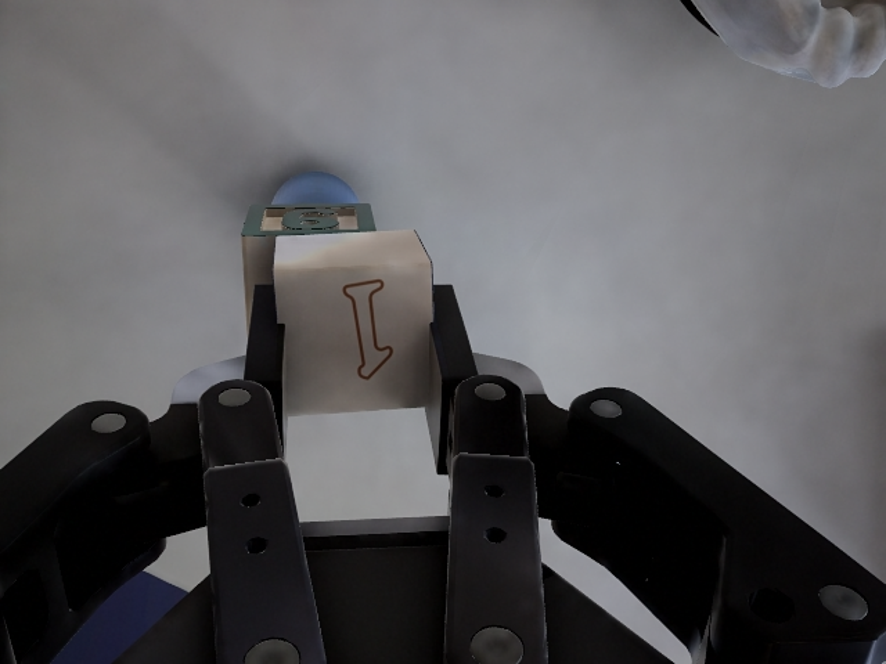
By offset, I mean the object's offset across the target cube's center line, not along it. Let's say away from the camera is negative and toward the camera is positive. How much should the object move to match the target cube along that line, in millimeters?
-1.0 mm
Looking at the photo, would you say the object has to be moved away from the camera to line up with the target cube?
Yes
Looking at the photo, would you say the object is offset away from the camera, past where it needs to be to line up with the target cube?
No
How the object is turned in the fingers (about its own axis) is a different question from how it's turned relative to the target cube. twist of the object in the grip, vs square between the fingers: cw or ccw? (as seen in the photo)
ccw
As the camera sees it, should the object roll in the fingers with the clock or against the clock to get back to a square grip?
with the clock
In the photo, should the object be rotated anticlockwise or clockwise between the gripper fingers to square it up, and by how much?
It should be rotated 2.7° clockwise between the fingers.
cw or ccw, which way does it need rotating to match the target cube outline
cw
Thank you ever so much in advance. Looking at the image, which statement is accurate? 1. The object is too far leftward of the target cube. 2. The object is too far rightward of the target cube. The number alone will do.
2
